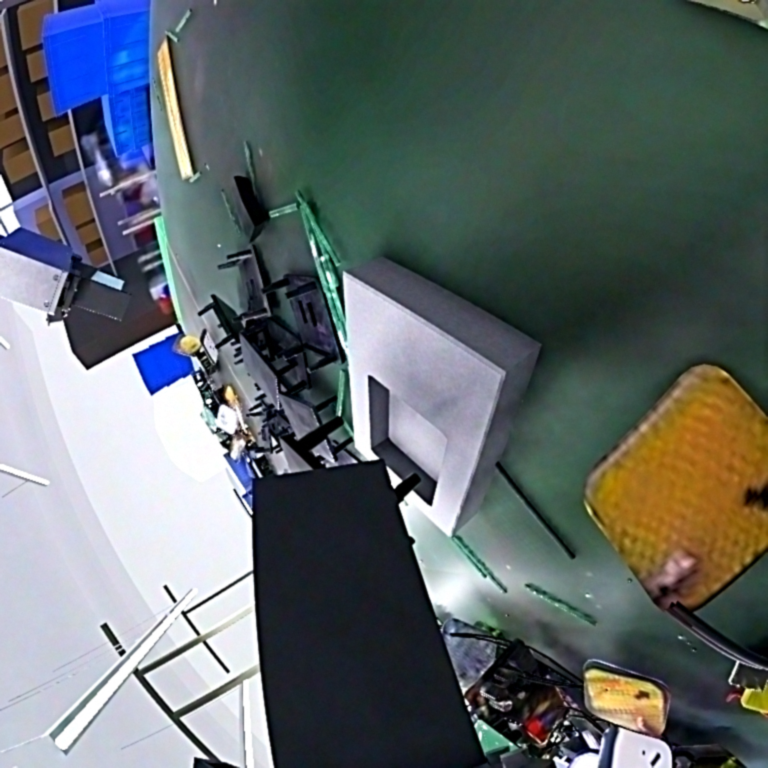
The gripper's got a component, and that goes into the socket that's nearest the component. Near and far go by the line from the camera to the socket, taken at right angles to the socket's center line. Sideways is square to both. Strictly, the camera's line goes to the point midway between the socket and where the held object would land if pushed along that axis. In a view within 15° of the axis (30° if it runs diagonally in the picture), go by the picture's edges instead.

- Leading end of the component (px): (378, 484)
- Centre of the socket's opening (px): (401, 445)
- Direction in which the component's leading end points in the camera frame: [0.70, -0.49, 0.51]
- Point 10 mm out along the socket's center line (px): (381, 459)
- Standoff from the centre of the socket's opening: 22.9 mm
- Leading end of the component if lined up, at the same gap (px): (352, 479)
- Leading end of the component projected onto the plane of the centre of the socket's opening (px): (432, 444)

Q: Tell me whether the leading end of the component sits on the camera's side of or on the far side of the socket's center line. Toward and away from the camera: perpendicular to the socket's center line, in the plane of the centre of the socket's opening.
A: Camera's side

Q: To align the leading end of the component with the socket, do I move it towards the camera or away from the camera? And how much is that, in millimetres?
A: Away, 19.2 mm

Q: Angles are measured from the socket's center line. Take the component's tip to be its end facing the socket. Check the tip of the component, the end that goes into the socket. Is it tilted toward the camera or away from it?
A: Away from it

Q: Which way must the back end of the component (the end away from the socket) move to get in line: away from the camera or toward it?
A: Away from the camera

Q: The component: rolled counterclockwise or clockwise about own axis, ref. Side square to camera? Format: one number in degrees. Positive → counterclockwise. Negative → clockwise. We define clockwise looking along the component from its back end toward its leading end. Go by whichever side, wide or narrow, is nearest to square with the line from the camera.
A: 26.4

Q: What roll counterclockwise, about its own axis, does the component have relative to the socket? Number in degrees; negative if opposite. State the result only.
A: 3.0

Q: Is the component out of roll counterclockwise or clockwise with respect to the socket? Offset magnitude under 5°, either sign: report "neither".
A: neither
